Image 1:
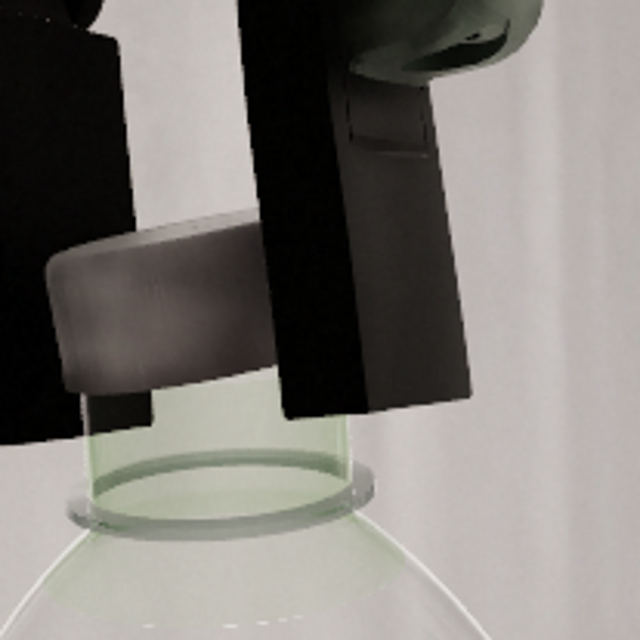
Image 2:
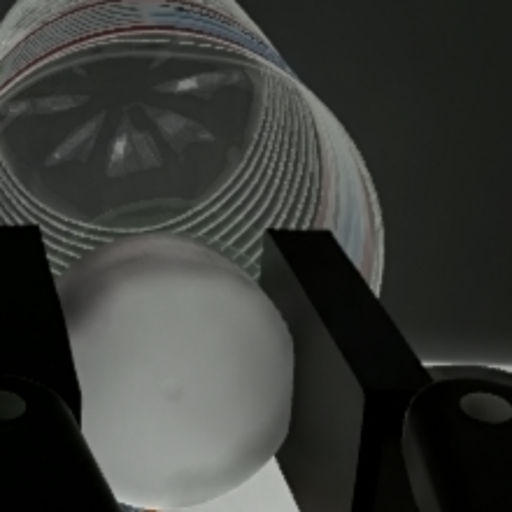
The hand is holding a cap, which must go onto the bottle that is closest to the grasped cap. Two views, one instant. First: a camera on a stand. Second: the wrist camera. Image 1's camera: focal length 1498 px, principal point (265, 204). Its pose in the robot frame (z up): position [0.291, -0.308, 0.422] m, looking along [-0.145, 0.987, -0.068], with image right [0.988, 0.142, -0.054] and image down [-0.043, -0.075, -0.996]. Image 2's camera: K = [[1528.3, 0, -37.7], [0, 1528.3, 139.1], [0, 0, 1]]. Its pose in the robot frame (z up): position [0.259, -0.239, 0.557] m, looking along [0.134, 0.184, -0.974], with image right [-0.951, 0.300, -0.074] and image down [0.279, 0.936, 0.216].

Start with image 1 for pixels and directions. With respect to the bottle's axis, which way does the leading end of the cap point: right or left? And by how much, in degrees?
8° right

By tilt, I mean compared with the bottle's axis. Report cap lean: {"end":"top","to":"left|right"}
{"end":"top","to":"left"}

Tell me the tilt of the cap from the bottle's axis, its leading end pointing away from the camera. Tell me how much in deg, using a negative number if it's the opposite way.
-1

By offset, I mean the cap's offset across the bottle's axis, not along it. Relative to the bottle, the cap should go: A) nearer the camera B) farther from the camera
B

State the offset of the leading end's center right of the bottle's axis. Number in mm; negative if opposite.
0.7
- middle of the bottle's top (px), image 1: (220, 481)
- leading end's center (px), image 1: (220, 353)
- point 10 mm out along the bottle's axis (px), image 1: (213, 371)
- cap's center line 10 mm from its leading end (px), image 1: (197, 240)
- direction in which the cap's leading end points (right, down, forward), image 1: [0.19, 0.98, 0.05]
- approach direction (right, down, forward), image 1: [0.05, 1.00, 0.07]
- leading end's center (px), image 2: (152, 355)
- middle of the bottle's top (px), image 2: (170, 350)
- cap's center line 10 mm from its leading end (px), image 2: (170, 386)
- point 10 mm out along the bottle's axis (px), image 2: (176, 382)
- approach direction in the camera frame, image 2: [0.07, -0.22, 0.97]
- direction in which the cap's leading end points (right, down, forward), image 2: [-0.06, -0.17, 0.98]
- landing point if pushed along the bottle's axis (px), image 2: (147, 317)
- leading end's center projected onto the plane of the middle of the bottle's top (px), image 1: (228, 494)
